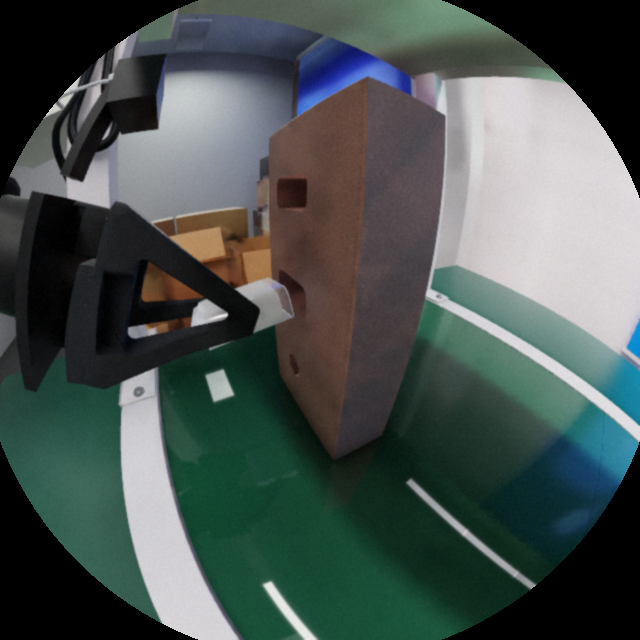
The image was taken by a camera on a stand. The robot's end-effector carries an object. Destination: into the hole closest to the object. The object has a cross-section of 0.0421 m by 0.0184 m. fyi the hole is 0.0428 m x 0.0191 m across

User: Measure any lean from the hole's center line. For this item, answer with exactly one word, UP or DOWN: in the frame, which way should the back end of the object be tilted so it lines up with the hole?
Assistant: UP
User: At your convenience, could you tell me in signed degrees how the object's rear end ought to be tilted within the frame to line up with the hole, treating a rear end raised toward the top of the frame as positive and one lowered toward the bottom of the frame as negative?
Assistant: +8°
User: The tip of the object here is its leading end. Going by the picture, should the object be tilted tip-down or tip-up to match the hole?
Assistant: tip-down
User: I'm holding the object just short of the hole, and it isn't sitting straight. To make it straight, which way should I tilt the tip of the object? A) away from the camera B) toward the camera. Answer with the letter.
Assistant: A
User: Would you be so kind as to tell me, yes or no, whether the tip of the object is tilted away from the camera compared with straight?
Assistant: No
